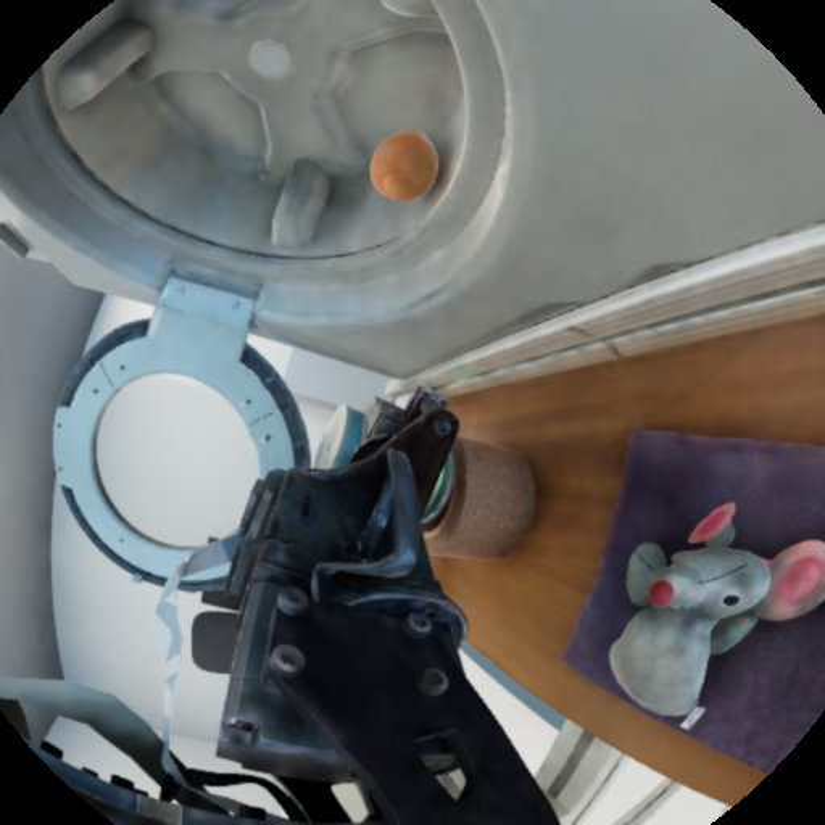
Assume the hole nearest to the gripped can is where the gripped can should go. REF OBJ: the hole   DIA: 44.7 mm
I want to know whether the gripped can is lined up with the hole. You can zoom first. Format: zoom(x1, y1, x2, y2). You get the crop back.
zoom(250, 350, 500, 600)
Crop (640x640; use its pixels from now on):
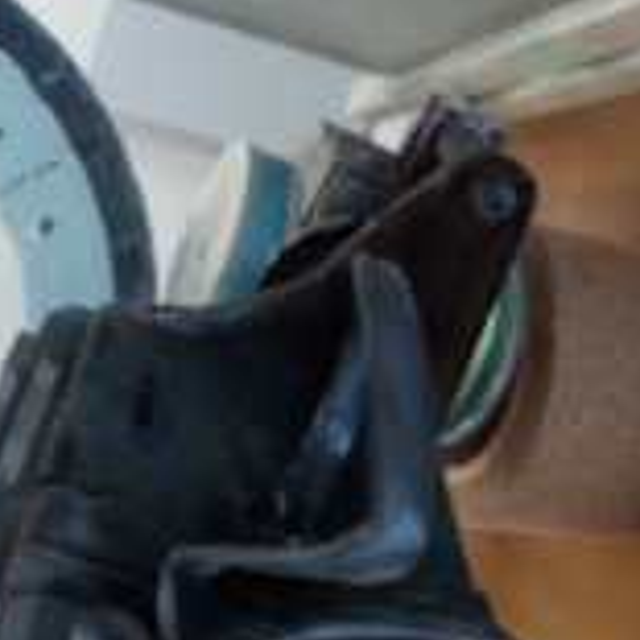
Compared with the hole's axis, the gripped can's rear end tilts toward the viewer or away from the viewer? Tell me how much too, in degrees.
Toward, 3°
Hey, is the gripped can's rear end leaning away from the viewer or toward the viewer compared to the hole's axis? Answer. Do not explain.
Toward
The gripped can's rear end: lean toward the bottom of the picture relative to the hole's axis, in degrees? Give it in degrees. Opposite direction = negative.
-5
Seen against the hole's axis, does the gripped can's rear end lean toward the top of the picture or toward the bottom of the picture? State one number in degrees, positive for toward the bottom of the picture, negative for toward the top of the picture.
-5
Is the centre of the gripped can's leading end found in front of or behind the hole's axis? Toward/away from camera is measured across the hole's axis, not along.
In front
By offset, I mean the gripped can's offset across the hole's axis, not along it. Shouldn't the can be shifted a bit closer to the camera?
No
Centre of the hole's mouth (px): x=465, y=365
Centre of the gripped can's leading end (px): x=462, y=341
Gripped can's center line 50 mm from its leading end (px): x=236, y=264
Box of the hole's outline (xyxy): [418, 264, 521, 468]
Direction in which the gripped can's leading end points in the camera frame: [0.85, 0.36, 0.39]
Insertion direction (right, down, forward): [0.90, 0.26, 0.36]
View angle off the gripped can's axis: 60°
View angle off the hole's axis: 63°
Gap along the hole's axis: 6 mm
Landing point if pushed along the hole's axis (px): x=488, y=346
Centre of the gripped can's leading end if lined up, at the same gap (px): x=440, y=360
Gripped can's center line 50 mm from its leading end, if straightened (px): x=226, y=288
